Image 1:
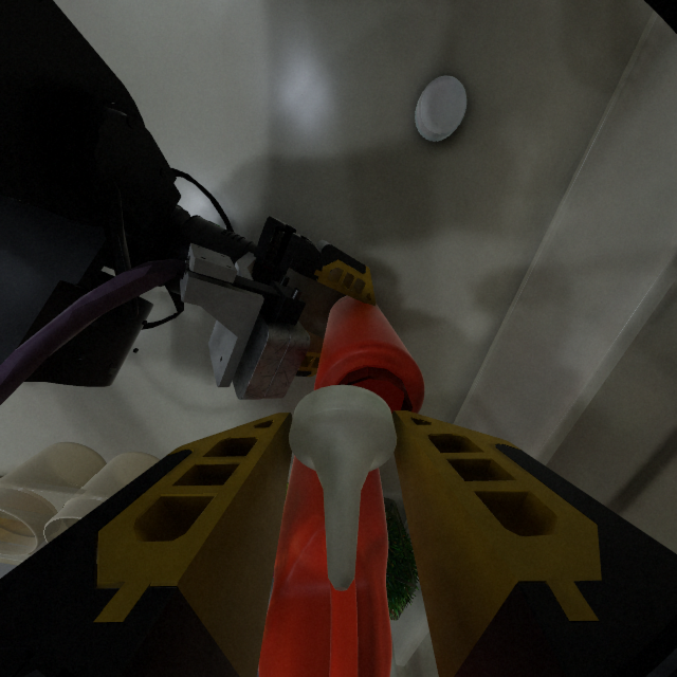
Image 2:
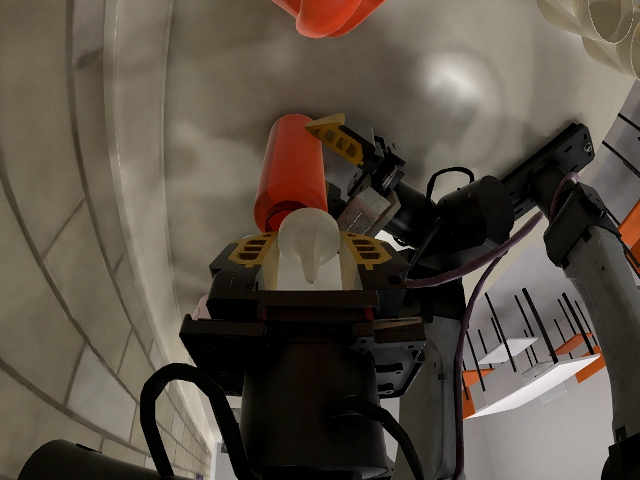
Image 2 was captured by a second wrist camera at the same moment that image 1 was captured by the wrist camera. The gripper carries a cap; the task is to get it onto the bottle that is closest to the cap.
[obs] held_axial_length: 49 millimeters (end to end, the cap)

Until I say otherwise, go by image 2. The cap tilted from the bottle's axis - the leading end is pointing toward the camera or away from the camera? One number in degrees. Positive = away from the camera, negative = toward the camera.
11

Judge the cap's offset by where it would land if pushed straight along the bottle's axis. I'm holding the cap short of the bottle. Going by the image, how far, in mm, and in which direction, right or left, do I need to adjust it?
13 mm, left

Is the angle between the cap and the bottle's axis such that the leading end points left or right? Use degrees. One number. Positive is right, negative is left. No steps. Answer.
-1

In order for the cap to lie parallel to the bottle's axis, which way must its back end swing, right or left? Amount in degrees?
left, 1°
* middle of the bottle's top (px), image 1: (372,411)
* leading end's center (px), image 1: (342,419)
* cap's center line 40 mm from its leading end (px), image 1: (341,539)
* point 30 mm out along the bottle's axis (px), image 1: (384,471)
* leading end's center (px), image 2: (308,233)
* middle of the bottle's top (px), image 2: (289,228)
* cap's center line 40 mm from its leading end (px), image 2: (310,271)
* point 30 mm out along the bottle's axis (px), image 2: (288,261)
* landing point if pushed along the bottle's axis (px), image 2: (308,228)
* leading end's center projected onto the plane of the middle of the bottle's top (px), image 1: (342,411)

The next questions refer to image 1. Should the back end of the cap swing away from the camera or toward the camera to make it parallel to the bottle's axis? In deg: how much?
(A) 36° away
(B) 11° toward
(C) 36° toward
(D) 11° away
B
